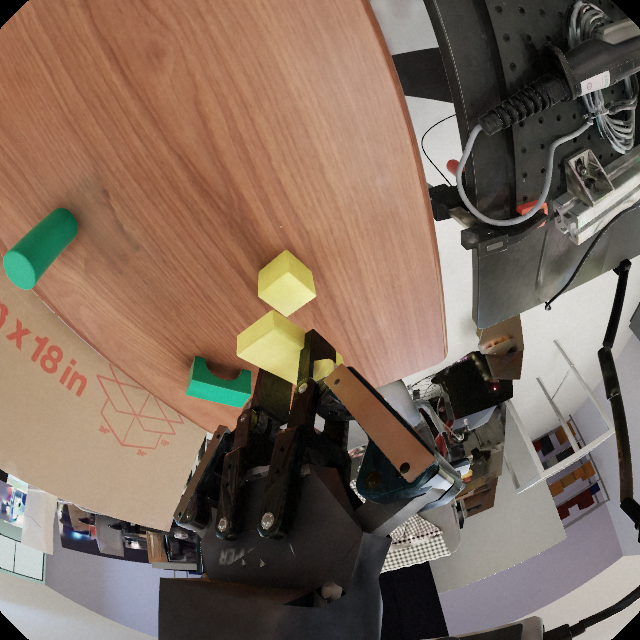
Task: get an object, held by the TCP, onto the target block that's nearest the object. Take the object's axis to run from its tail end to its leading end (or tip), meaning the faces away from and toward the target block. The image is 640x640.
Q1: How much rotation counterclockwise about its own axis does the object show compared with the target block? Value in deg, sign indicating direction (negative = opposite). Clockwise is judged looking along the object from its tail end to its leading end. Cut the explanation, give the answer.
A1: 1
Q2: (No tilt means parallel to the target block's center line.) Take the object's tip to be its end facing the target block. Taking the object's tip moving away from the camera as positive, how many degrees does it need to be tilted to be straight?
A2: 4°
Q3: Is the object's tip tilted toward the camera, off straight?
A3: Yes.
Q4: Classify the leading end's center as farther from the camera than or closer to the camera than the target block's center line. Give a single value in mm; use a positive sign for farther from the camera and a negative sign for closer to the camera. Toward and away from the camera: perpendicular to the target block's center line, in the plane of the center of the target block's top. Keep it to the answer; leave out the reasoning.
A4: 2
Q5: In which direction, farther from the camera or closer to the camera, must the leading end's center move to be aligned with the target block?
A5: closer
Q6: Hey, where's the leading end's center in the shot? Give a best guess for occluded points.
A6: (292, 345)
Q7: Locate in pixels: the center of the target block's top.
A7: (287, 296)
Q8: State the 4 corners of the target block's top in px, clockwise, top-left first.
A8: (256, 296), (288, 271), (317, 296), (286, 318)
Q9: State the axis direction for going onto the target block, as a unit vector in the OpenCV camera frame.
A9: [-0.14, -0.69, 0.71]
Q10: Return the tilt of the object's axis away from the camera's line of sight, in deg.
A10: 53 deg
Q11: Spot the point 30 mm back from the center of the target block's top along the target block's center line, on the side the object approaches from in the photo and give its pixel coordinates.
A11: (290, 327)
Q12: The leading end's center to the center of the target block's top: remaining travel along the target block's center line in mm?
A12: 42 mm
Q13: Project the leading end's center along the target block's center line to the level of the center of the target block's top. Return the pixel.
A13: (287, 299)
